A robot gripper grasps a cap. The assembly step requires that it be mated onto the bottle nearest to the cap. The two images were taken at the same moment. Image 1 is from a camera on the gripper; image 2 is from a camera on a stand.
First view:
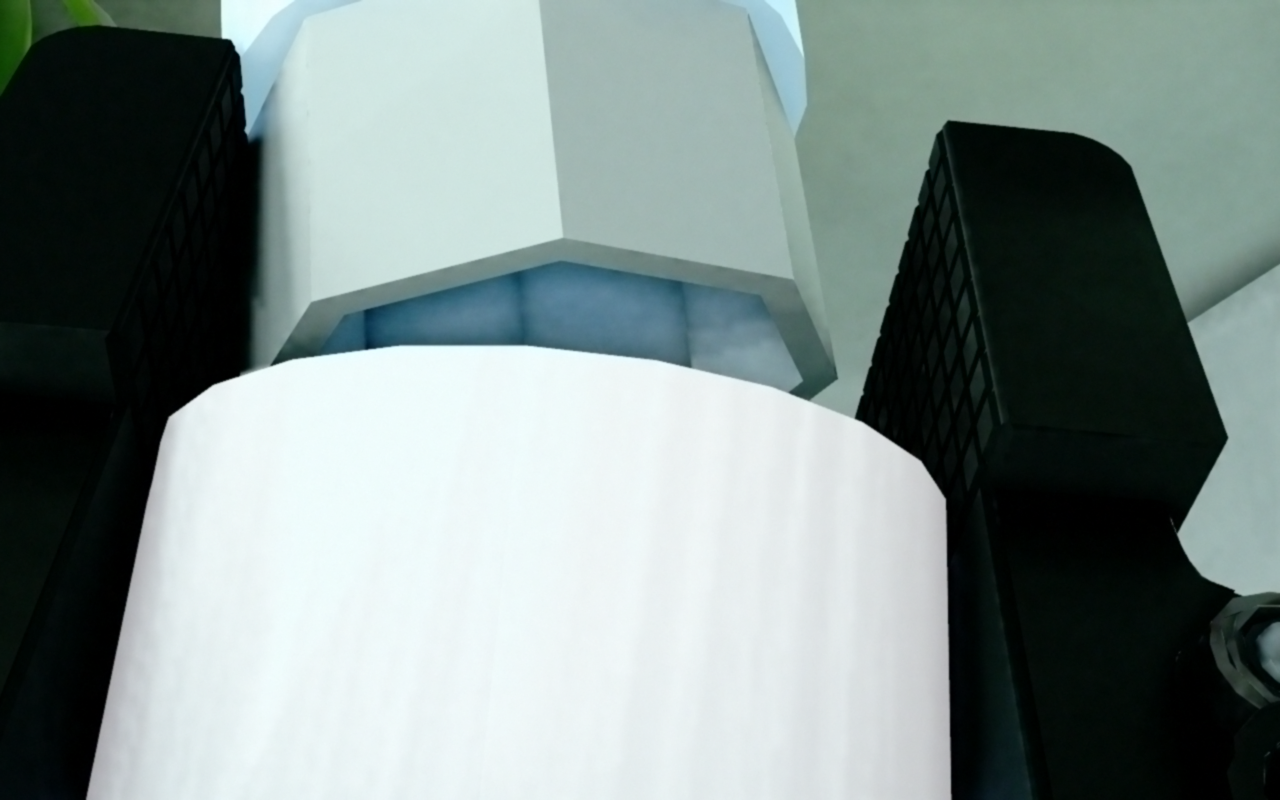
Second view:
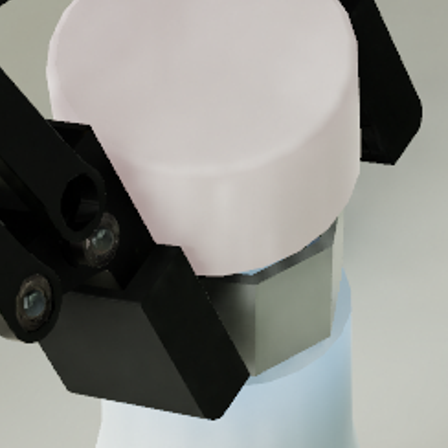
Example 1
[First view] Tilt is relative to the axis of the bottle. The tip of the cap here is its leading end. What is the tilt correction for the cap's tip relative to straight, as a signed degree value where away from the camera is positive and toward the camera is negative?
+1.9°

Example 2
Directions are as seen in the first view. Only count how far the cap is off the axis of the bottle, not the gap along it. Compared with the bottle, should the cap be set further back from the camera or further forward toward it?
Further back

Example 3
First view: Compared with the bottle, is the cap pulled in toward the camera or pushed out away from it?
Pulled in

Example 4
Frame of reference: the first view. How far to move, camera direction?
1.6 mm away from the camera.

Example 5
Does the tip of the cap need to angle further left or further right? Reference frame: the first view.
Further left

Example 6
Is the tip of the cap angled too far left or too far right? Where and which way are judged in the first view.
Too far right

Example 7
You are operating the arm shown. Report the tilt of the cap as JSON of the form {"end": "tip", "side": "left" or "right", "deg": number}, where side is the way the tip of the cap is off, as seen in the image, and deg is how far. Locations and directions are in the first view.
{"end": "tip", "side": "right", "deg": 9.9}
